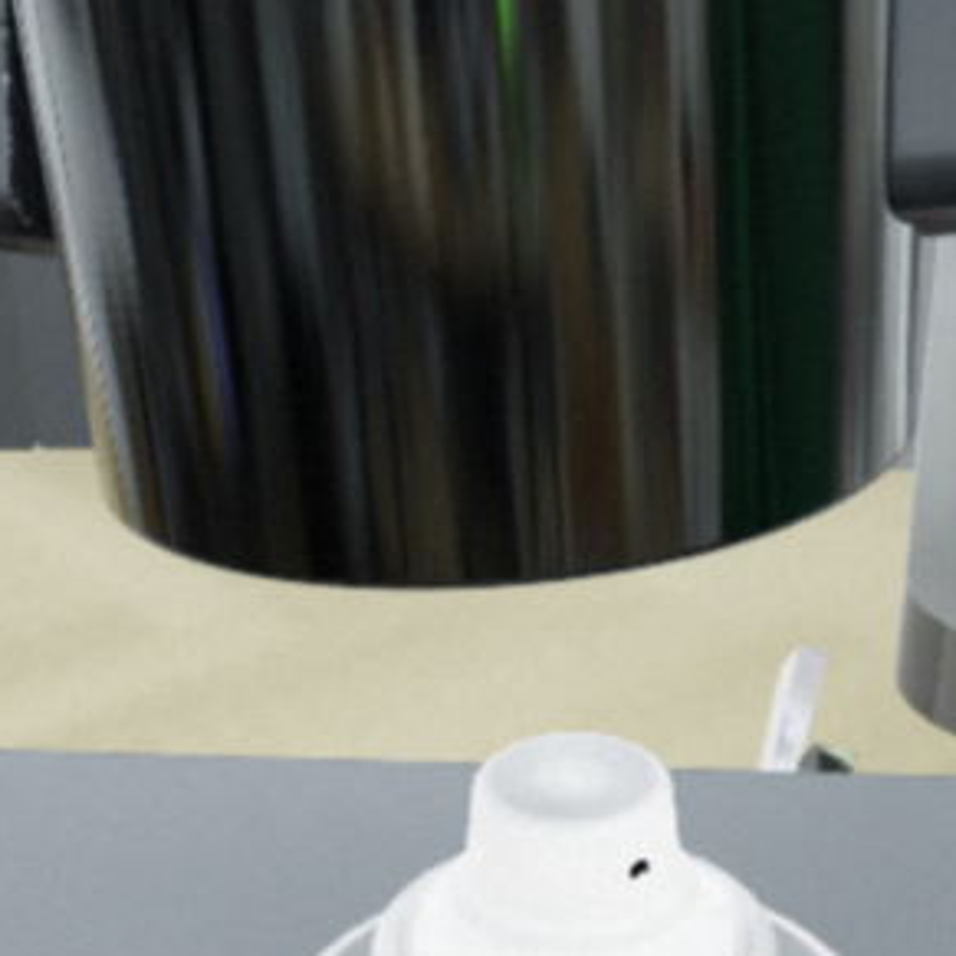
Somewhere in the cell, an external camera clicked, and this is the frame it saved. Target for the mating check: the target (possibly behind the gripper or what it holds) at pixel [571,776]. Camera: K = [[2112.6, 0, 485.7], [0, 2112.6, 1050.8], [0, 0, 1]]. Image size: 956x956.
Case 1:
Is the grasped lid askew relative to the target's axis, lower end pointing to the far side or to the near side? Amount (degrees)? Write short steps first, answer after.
If it were straight, the grasped lid would be seen about 68° from end-on
It's seen about 72° from end-on
Its tail end leans 72 - 68 = 4° to the far side, so its lower end points to the near side
Answer: near side, 4°

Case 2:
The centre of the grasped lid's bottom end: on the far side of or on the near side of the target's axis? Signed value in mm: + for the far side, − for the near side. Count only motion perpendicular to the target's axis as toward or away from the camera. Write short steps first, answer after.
Lower end at (504, 433), target at (571, 776)
Gap along the axis ≈ 28.5 mm
Pushed straight on, it lands at (514, 807)
Its miss has a component of 29.4 px to the near side
Scale that way ≈ 6.97 px/mm
Offset = 29.4 / 6.97 = 4.2 mm
Answer: -4.2

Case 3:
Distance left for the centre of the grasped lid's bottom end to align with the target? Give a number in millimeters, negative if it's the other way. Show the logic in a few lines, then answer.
Lower end at (504, 433), target at (571, 776)
Gap along the axis ≈ 28.5 mm
Pushed straight on, it lands at (514, 807)
Its miss has a component of 57.6 px left
Scale that way ≈ 13.44 px/mm
Offset = 57.6 / 13.44 = 4.3 mm
Answer: -4.3

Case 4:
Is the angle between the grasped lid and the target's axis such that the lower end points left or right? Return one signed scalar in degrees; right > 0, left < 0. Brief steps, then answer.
Lower end at (504, 433)
20 mm back along its center line: (478, 105)
If it were straight, that would be at (494, 108)
The difference has a component of 16.5 px left
At about 16.71 px/mm, that's 16.5 / 16.71 = 1.0 mm
Its tail end leans asin(1.0 / 20) = 3° that way, so its lower end points right
Answer: +3

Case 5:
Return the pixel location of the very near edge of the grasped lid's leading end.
(499, 589)

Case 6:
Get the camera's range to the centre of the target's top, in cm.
16.0 cm

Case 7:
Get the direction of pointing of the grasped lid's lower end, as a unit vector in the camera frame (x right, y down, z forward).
[0.08, 0.82, 0.56]

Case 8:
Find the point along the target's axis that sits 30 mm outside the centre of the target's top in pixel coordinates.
(568, 384)

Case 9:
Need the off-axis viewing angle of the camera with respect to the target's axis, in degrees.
59°

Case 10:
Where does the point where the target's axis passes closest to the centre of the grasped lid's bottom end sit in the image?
(568, 407)
